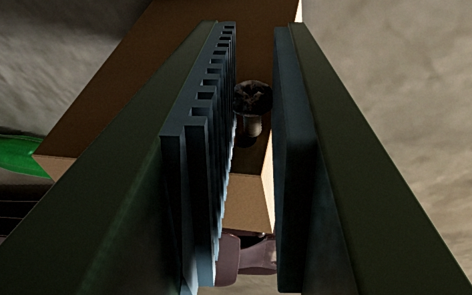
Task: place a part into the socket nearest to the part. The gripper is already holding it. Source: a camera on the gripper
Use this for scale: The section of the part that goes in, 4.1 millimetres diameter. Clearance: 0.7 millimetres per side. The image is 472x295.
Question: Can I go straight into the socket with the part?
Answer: Not yet. Swing the part's rear end 6° left, pivoting on its leading end. Shift the part 2 mm left. Then slide it straight in.
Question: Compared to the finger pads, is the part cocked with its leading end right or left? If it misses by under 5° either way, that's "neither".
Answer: neither
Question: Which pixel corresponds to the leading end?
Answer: (252, 131)
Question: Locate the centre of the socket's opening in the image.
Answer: (245, 138)
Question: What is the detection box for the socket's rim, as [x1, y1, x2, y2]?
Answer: [233, 129, 256, 147]
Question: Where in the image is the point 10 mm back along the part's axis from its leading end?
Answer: (251, 101)
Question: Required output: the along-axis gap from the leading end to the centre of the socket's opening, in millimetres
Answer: 2 mm
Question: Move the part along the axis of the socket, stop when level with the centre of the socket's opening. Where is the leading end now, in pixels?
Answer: (253, 135)
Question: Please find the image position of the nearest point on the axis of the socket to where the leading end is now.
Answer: (244, 133)
